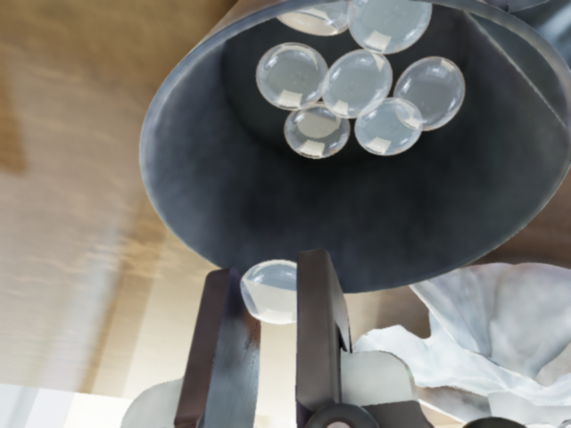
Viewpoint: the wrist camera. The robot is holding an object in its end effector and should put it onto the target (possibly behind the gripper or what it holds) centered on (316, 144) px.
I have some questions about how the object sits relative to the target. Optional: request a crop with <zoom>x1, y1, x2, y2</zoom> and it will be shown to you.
<zoom>140, 70, 480, 410</zoom>
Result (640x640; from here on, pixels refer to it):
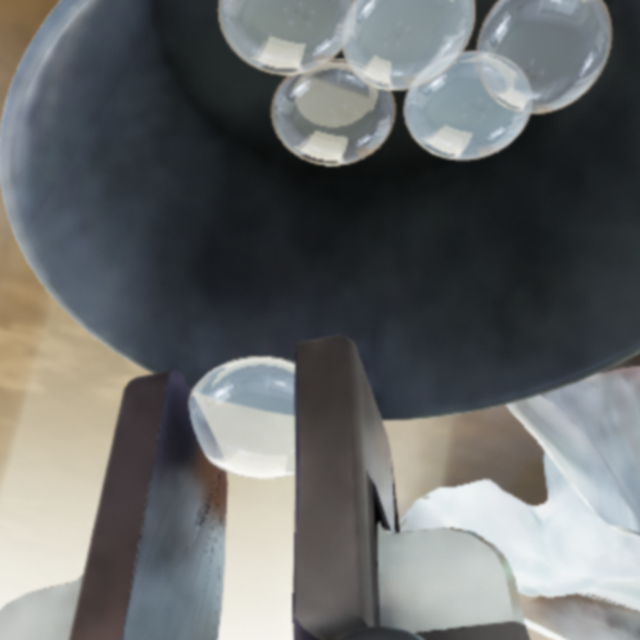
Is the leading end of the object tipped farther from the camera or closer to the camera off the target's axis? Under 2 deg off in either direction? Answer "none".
Farther
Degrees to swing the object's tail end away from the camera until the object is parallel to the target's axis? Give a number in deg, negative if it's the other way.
12.2
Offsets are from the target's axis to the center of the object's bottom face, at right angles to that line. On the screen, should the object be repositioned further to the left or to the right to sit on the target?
It should be repositioned further to the right.
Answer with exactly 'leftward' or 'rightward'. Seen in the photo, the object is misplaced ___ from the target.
leftward
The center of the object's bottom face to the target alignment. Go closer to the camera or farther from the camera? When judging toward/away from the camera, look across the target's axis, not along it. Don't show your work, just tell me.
Closer
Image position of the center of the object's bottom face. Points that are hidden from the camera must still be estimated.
x=263, y=398
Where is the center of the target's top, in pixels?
x=332, y=138
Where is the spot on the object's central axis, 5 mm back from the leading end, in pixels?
x=262, y=428
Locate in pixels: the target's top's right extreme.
x=371, y=139
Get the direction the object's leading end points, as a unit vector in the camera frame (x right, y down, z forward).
[0.03, -0.63, 0.78]
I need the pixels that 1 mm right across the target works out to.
6.6
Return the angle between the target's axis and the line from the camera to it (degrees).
42.7
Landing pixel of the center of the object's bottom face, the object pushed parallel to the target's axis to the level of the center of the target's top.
x=278, y=171
